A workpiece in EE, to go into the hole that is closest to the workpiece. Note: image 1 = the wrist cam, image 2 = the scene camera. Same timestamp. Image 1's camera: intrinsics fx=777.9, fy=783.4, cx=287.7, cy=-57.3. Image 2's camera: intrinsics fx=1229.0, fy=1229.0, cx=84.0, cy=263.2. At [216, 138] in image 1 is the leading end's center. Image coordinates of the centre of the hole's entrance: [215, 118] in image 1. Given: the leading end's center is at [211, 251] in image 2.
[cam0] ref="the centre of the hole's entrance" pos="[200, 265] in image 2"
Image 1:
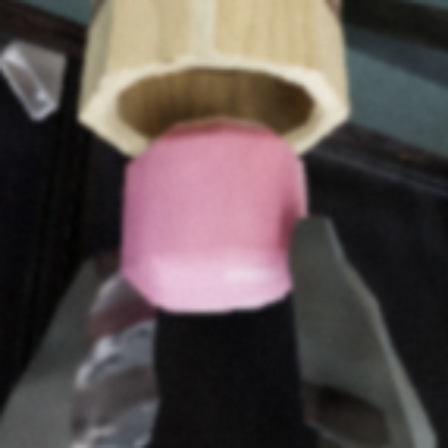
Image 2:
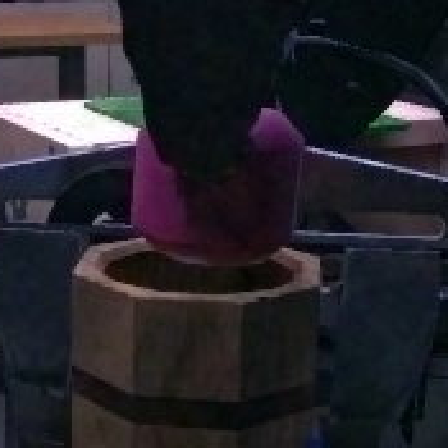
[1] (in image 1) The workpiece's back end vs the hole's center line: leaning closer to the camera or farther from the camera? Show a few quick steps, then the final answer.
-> If it were straight, the workpiece would be seen about 67° from end-on
It's seen about 70° from end-on
Its back end leans 70 - 67 = 3° farther from the camera, so its leading end points closer to the camera
Final answer: farther
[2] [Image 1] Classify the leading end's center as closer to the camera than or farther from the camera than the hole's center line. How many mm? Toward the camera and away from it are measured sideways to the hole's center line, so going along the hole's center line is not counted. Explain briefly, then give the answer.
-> Image 1: leading end at [216, 138], hole at [215, 118]
Image 2: leading end at [211, 251], hole at [200, 265]
Let g be the gap along the axis, d the offset away from image 1's camera, and s the offset to the right in image 1
s ≈ 0.2 mm
In image 1 it looks 3.3 mm out along the axis: 0.91 g + 0.41 d = 3.3
In image 2 it looks 1.9 mm across the axis (right is positive): 0.89 d + 0.46 s = 1.9
Solving: g = 2.7 mm, d = 2.0 mm
Final answer: farther, 2.0 mm
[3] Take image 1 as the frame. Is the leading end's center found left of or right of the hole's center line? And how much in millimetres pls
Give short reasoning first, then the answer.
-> Leading end at [216, 138], hole at [215, 118]
Gap along the axis ≈ 2.7 mm
Pushed straight in, it lands at [216, 123]
Its miss has a component of 0.9 px right
Scale that way ≈ 5.94 px/mm
Offset = 0.9 / 5.94 = 0.2 mm
Final answer: right, 0.2 mm
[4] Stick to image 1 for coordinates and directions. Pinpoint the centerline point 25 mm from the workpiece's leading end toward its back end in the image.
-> [218, 300]
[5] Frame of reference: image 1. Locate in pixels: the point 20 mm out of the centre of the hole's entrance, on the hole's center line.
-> [213, 241]
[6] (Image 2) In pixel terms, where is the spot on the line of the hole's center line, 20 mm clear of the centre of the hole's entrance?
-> [202, 152]
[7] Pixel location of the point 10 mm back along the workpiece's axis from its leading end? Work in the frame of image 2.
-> [216, 195]
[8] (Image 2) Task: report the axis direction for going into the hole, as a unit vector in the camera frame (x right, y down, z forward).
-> [0.00, 0.97, 0.26]
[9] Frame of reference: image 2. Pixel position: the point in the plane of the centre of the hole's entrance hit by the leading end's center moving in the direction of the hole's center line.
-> [210, 266]
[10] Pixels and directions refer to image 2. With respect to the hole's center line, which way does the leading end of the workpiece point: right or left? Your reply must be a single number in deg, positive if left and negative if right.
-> 4
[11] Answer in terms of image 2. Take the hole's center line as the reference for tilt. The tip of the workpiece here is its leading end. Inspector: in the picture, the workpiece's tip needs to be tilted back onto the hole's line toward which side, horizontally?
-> Right
